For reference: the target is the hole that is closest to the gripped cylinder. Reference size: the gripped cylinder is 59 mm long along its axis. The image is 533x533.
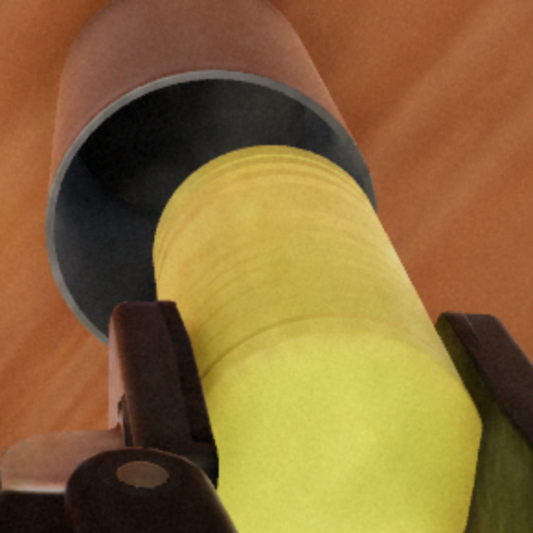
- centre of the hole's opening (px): [209, 230]
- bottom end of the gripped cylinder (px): [265, 251]
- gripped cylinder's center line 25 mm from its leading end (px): [288, 327]
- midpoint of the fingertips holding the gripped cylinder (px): [297, 388]
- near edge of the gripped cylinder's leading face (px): [242, 147]
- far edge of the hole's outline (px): [242, 367]
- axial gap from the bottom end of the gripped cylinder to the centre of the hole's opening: 1.6 mm
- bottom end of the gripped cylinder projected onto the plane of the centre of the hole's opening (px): [264, 246]

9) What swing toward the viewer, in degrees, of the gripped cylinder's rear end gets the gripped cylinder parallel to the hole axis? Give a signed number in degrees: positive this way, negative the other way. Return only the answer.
-1

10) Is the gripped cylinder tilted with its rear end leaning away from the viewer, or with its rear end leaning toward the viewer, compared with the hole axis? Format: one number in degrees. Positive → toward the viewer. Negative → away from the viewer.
1

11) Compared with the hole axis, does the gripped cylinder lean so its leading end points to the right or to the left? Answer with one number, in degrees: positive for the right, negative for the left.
-1

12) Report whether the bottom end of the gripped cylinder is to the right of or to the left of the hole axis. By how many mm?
right, 6.5 mm

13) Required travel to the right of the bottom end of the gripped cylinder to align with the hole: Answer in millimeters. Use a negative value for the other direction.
-6.5

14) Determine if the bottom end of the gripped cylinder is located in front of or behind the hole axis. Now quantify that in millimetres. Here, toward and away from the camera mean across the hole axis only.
behind, 4.1 mm

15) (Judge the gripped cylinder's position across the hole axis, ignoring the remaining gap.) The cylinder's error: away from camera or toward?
Away from the camera.

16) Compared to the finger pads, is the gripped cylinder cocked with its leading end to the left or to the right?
right
